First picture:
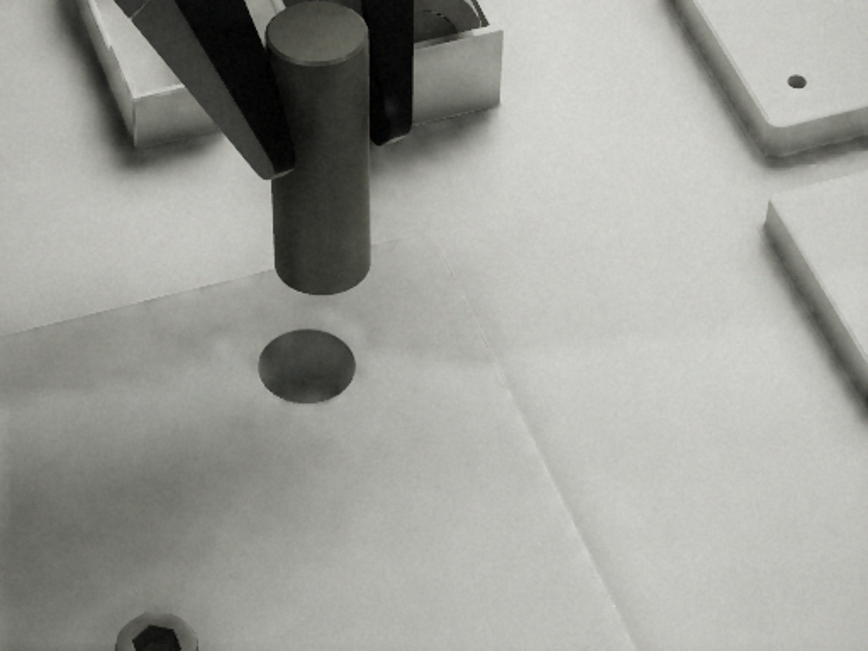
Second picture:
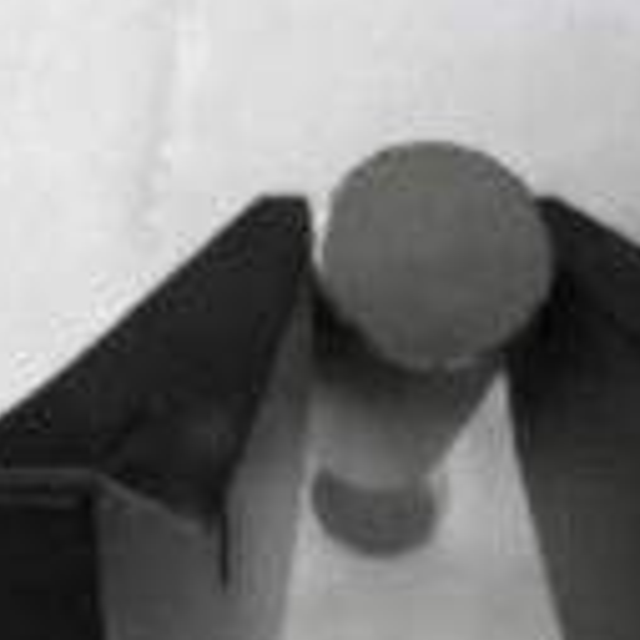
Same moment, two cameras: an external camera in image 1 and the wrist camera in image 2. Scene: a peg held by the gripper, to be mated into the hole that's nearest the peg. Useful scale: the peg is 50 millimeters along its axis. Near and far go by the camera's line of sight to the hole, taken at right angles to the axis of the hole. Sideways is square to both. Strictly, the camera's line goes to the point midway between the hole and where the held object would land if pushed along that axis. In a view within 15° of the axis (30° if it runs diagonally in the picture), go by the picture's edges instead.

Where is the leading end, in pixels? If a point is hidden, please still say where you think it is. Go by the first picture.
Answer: (322, 264)
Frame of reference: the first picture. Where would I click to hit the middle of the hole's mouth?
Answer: (306, 365)
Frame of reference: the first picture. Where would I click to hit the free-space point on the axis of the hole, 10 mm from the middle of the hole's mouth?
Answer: (306, 327)
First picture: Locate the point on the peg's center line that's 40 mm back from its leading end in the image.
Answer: (317, 78)
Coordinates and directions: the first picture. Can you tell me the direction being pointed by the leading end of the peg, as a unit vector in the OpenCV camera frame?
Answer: [-0.01, 0.72, 0.69]
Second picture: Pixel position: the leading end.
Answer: (379, 412)
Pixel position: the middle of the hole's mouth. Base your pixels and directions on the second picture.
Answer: (380, 486)
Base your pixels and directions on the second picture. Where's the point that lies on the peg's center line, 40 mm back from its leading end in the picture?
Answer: (420, 293)
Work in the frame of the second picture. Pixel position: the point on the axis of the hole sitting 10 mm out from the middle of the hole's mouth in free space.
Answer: (389, 465)
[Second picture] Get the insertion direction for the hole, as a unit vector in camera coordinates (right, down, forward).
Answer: [0.02, 0.45, 0.89]
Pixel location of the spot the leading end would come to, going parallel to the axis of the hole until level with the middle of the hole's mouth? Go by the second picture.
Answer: (358, 476)
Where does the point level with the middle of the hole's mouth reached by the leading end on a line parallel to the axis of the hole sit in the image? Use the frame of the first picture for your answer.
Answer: (323, 366)
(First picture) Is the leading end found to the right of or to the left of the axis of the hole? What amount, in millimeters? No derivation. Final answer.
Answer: right, 2.9 mm
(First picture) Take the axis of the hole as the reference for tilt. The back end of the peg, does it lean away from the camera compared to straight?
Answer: Yes
